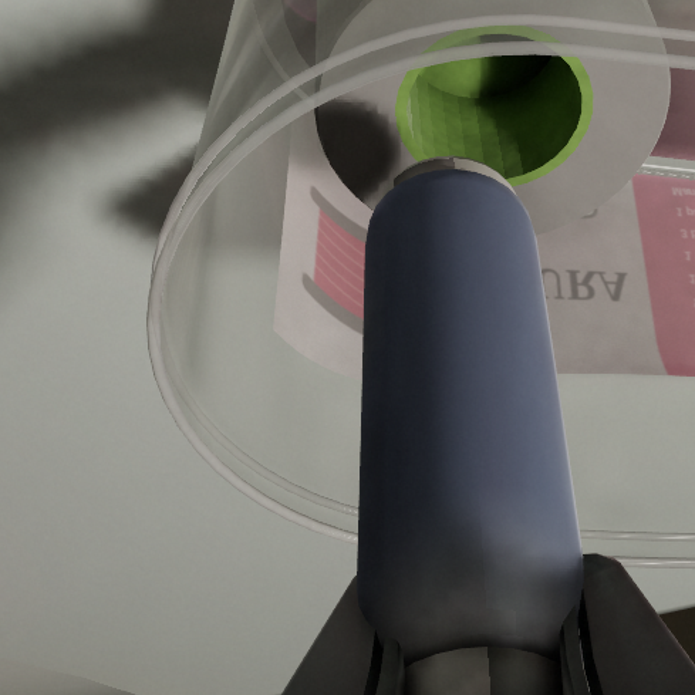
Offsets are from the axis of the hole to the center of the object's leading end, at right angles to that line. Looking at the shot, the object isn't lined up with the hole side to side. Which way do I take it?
Right
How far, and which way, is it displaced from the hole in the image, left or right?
6 mm left
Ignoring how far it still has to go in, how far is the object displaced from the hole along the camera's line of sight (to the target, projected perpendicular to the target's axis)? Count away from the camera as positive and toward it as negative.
-1 mm
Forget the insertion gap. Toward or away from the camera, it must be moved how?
Away from the camera
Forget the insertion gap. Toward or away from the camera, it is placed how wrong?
Too much toward the camera
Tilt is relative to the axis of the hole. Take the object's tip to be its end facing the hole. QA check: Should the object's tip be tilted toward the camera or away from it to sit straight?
The tip should be tilted 3° toward the camera.
